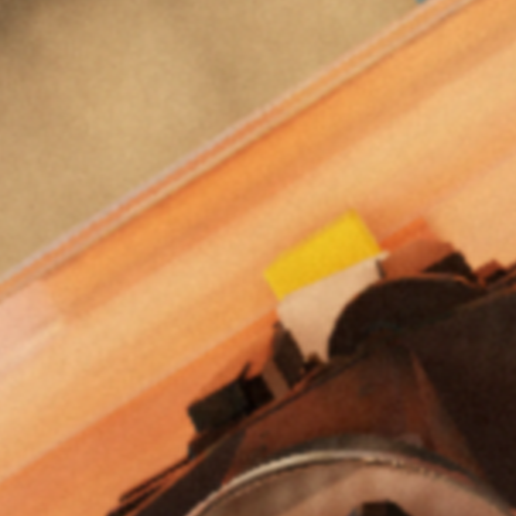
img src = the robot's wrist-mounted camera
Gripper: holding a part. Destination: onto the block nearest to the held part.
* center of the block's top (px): (336, 290)
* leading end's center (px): (359, 326)
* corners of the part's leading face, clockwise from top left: (283, 295), (387, 249), (436, 358), (330, 403)
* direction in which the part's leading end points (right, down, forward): [0.10, 0.08, 0.99]
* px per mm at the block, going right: 3.7

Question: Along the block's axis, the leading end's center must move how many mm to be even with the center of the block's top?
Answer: Can't tell exactly from nearly end-on: about 0 to 13 mm. A side view would help.
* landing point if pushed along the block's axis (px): (358, 317)
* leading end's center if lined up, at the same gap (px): (335, 298)

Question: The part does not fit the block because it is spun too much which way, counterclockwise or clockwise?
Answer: clockwise

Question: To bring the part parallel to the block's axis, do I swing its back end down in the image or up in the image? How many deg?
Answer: Unclear from this view: somewhere between 7° up and 29° down. A closer look or another angle would help.

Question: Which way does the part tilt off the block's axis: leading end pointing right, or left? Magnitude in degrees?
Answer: Hard to tell from this view: probably between 17° left and 19° right. I'd look again from closer, or from another side.

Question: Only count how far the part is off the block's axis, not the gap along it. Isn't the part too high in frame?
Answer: No
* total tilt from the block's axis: 1°
